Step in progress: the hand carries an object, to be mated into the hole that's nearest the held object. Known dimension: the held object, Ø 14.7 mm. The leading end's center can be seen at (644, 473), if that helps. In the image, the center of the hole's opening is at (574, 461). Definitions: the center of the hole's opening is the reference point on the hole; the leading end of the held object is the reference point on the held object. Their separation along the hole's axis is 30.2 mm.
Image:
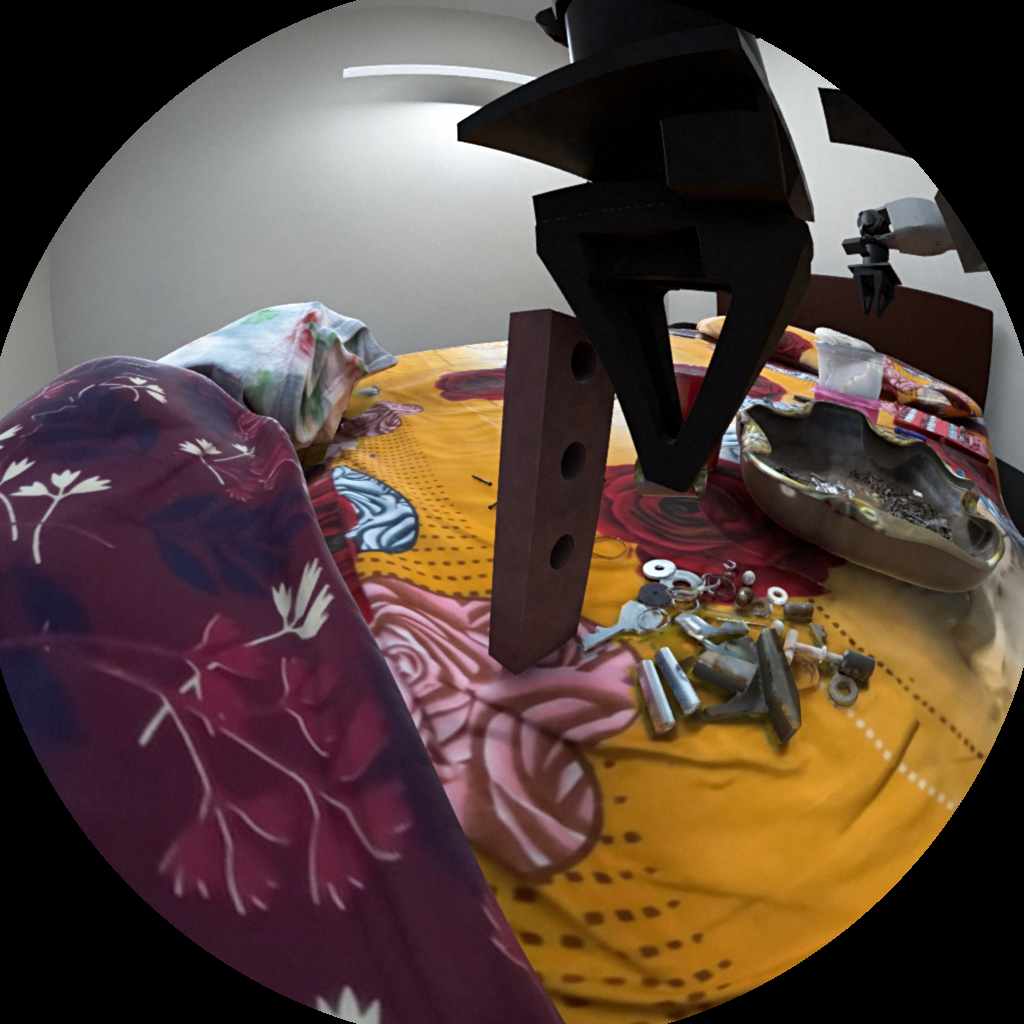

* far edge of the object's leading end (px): (654, 476)
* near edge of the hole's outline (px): (561, 459)
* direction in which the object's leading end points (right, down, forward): [-0.64, -0.05, 0.76]
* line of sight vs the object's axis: 60.7°
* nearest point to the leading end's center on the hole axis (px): (643, 481)
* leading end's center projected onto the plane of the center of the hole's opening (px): (574, 455)

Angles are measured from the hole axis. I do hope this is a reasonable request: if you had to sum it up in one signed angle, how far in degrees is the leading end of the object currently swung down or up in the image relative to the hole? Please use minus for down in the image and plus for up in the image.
-13.9°

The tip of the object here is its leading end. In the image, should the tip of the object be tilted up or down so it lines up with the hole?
up

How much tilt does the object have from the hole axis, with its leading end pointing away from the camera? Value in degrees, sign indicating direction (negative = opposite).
6.6

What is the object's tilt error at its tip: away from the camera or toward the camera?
The tip is off by 6.6° away from the camera.
